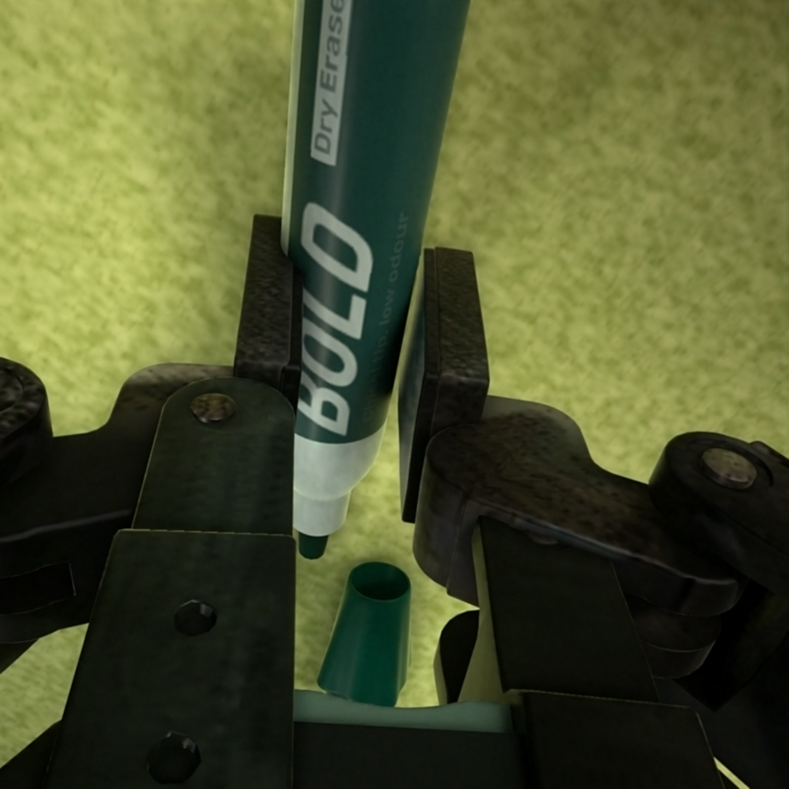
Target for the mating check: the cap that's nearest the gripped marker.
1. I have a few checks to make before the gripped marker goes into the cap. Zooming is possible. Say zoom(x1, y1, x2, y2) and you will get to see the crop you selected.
zoom(150, 280, 530, 660)
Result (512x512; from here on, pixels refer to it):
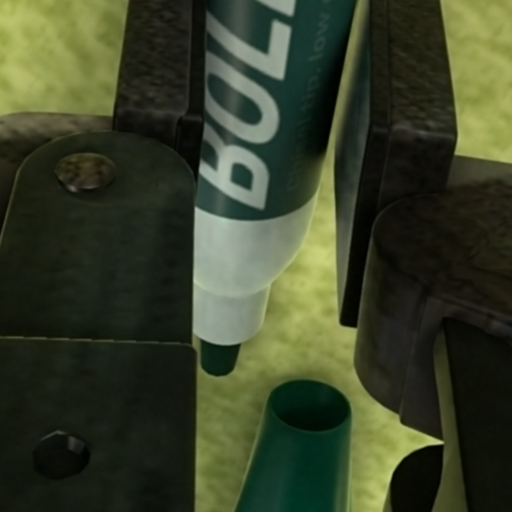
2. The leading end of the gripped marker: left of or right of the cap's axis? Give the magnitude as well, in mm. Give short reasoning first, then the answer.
Leading end at (216, 371), cap at (309, 405)
Gap along the axis ≈ 8.0 mm
Pushed straight in, it lands at (211, 418)
Its miss has a component of 95.7 px left
Scale that way ≈ 7.24 px/mm
Offset = 95.7 / 7.24 = 13.2 mm
So: left, 13.2 mm
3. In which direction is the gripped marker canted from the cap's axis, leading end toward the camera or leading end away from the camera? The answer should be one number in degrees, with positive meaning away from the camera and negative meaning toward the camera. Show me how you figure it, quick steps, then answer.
If it were straight, the gripped marker would be seen about 53° from end-on
It's seen about 37° from end-on
Its back end leans 53 - 37 = 16° toward the camera, so its leading end points away from the camera
So: +16
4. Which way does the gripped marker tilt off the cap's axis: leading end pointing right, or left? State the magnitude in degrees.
left, 1°
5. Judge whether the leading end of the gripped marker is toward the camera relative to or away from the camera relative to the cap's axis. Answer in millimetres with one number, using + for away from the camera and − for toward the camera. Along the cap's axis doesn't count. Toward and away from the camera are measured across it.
-5.7
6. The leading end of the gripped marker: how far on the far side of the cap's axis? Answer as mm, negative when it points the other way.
-5.7
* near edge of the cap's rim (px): (307, 431)
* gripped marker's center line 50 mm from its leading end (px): (254, 75)
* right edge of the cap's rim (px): (348, 410)
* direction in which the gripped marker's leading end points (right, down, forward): [-0.15, 0.74, 0.66]
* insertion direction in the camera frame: [-0.14, 0.90, 0.42]
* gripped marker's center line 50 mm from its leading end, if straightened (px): (258, 12)
